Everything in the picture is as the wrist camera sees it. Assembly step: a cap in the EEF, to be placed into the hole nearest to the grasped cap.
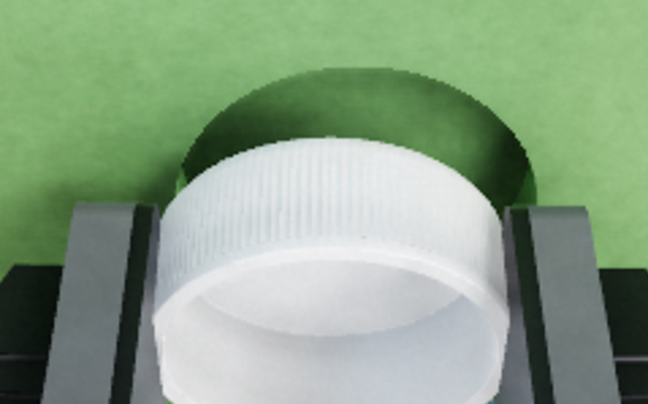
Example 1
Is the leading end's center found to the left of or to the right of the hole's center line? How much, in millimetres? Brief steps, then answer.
Leading end at (330, 235), hole at (357, 210)
Gap along the axis ≈ 3.0 mm
Pushed straight in, it lands at (330, 212)
Its miss has a component of 26.1 px left
Scale that way ≈ 10.89 px/mm
Offset = 26.1 / 10.89 = 2.4 mm
Answer: 2.4 mm left

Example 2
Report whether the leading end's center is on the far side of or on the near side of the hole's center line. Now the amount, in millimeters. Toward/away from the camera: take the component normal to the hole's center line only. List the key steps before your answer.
Leading end at (330, 235), hole at (357, 210)
Gap along the axis ≈ 3.0 mm
Pushed straight in, it lands at (330, 212)
Its miss has a component of 2.2 px to the far side
Scale that way ≈ 8.08 px/mm
Offset = 2.2 / 8.08 = 0.3 mm
Answer: 0.3 mm to the far side

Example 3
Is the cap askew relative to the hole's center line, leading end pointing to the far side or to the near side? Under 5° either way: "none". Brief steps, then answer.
If it were straight, the cap would be seen about 43° from end-on
It's seen about 54° from end-on
Its back end leans 54 - 43 = 11° to the far side, so its leading end points to the near side
Answer: Near side
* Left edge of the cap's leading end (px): (160, 236)
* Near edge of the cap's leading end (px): (328, 126)
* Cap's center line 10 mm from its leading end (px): (331, 327)
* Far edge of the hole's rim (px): (357, 336)
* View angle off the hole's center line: 42°
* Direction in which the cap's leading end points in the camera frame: [-0.03, -0.83, 0.56]
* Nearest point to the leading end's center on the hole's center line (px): (357, 232)
